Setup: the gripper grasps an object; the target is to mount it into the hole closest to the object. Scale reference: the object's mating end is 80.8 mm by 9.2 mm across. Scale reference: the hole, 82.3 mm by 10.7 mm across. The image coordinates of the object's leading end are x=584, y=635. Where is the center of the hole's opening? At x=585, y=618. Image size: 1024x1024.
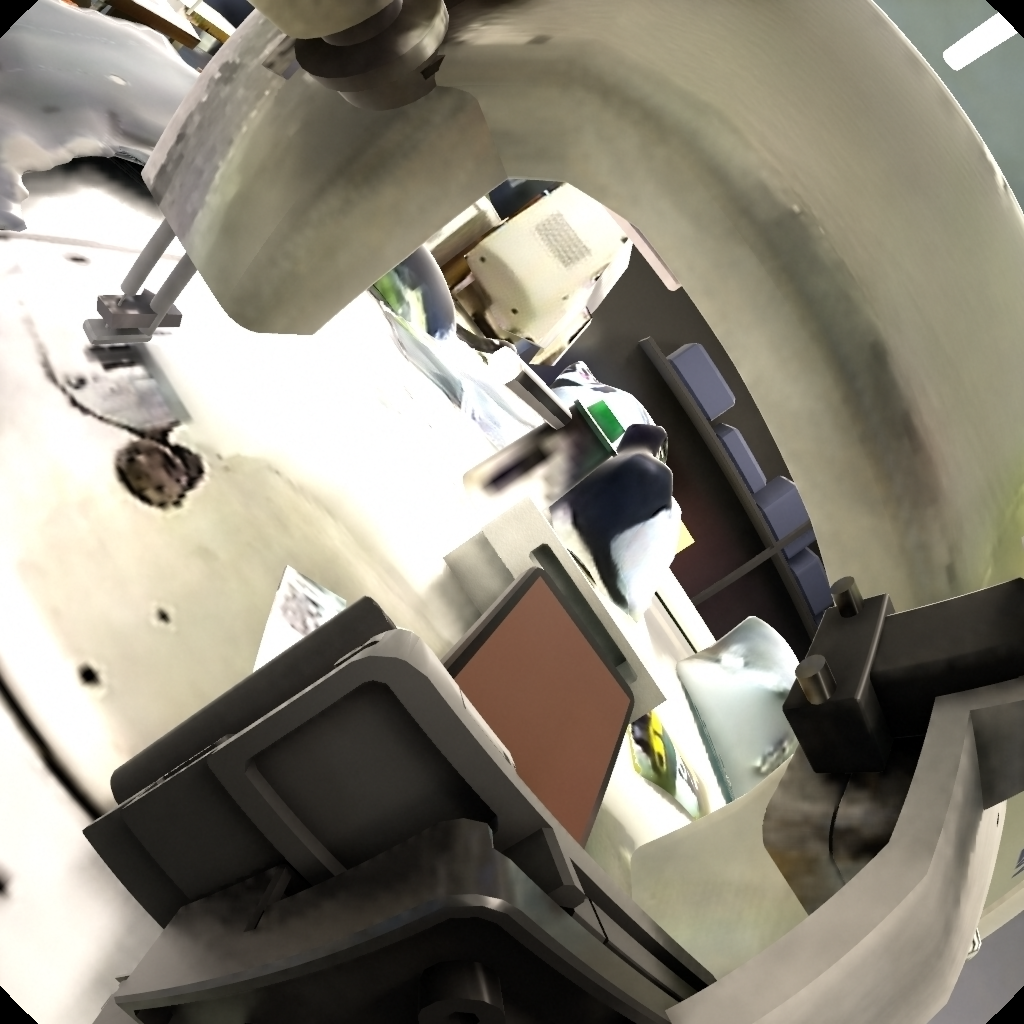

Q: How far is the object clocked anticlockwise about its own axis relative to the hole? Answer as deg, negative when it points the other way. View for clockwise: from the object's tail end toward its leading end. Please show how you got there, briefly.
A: Across its leading end, its midline runs from x=536, y=570 to x=627, y=694
Matched to the hole, that would run from x=537, y=569 to x=626, y=694
So it's rolled about 0°
=> 0
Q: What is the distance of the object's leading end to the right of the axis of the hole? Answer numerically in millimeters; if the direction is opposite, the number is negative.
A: -3.0
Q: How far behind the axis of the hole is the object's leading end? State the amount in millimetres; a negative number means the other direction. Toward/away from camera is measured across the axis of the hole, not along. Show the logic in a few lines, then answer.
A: Leading end at x=584, y=635, hole at x=585, y=618
Gap along the axis ≈ 13.8 mm
Pushed straight in, it lands at x=581, y=627
Its miss has a component of 7.3 px away from the viewer
Scale that way ≈ 2.02 px/mm
Offset = 7.3 / 2.02 = 3.6 mm
=> 3.6
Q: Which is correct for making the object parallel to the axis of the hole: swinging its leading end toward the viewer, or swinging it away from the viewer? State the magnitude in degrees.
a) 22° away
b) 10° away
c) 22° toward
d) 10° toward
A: b
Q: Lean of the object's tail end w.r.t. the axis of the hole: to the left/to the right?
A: left
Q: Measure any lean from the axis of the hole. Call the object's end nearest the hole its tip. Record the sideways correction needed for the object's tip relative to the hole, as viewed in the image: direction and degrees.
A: Left, 25°
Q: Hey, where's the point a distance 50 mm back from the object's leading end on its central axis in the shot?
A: x=546, y=706
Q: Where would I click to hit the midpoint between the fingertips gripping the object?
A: x=474, y=829
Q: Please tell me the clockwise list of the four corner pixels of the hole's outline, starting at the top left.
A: x=526, y=554, x=545, y=541, x=639, y=678, x=621, y=690
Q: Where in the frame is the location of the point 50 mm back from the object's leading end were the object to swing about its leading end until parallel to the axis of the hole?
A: x=596, y=674
